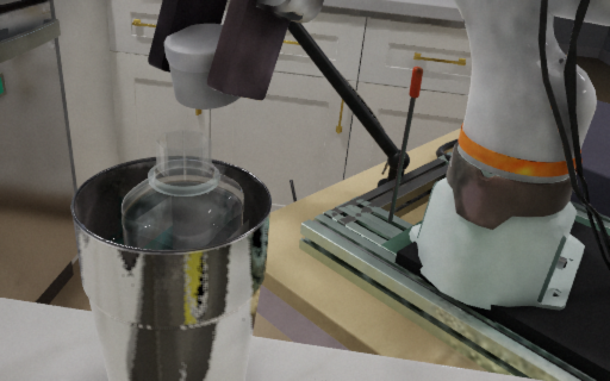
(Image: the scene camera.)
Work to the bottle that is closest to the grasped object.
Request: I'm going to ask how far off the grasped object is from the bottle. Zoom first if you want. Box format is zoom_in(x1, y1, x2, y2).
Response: zoom_in(120, 0, 330, 210)
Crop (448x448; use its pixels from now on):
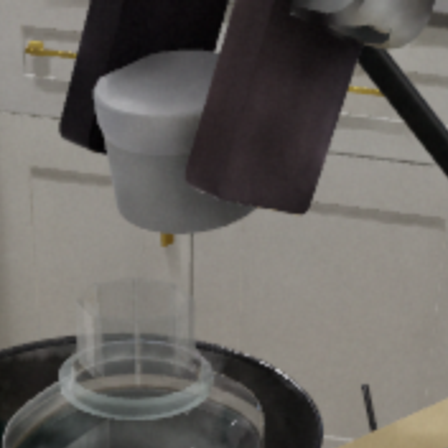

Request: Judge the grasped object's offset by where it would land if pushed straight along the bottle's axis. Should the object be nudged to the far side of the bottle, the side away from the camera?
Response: No

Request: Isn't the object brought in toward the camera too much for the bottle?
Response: No

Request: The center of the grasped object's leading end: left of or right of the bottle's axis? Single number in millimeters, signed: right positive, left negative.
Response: 9

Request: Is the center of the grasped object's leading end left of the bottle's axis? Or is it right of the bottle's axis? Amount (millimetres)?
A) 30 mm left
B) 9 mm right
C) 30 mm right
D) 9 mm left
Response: B

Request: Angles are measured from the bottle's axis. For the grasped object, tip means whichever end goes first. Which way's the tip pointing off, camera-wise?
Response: Away from the camera.

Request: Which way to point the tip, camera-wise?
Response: Toward the camera.

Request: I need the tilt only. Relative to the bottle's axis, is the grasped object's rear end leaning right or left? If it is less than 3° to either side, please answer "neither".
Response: left

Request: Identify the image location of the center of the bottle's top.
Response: (136, 299)

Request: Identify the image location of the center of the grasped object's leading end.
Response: (191, 196)

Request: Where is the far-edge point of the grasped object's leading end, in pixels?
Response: (188, 161)

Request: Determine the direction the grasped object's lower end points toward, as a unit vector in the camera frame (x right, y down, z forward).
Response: [0.02, 0.76, 0.65]

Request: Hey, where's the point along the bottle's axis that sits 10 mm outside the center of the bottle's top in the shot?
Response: (135, 238)

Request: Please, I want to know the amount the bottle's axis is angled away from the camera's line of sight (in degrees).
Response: 66.7°

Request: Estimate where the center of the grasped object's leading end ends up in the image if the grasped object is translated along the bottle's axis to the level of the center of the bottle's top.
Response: (190, 284)

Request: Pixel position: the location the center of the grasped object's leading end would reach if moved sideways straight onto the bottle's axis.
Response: (134, 207)
